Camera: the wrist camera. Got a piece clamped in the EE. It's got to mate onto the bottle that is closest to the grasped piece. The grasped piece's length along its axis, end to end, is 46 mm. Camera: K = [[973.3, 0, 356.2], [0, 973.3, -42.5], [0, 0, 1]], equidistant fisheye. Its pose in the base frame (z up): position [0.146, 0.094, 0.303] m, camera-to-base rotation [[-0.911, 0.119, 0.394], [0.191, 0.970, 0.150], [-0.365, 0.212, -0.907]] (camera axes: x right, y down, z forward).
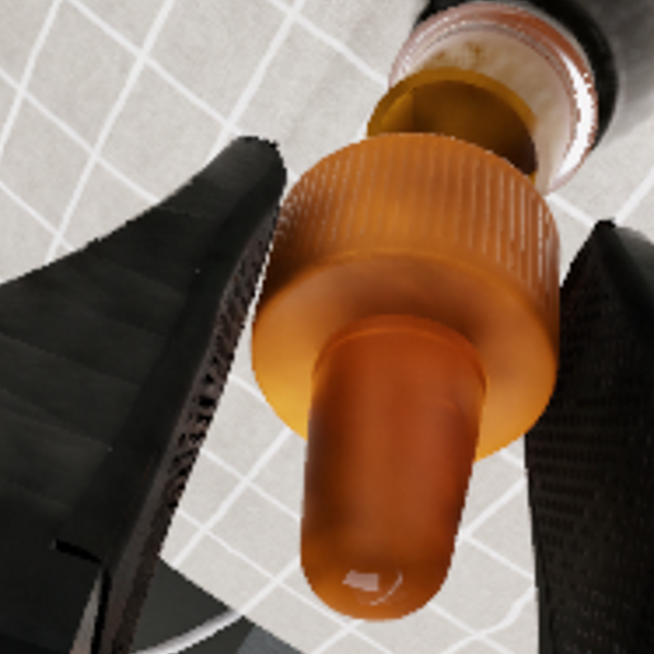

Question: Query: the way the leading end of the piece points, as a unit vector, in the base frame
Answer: [0.21, -0.14, -0.97]

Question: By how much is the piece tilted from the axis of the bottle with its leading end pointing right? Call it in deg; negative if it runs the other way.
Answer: -14

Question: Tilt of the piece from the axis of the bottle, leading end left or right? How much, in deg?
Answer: left, 14°

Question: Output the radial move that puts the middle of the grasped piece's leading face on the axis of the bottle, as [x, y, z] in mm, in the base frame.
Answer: [1.2, -2.7, 0.0]

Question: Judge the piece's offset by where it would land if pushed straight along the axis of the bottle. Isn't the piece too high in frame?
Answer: No

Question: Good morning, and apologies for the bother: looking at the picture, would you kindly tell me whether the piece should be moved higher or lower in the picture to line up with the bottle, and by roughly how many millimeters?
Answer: Higher, by 2.4 mm

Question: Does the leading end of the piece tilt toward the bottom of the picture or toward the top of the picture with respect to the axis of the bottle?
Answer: up

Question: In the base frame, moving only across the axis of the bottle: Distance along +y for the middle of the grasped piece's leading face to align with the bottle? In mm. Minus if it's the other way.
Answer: -2.7
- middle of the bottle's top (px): (455, 159)
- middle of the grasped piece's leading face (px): (416, 255)
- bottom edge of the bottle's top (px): (451, 244)
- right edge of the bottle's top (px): (551, 172)
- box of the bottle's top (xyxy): [364, 68, 549, 243]
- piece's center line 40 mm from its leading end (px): (373, 543)
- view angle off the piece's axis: 36°
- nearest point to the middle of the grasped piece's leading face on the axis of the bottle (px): (402, 233)
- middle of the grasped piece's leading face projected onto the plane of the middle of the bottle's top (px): (466, 178)
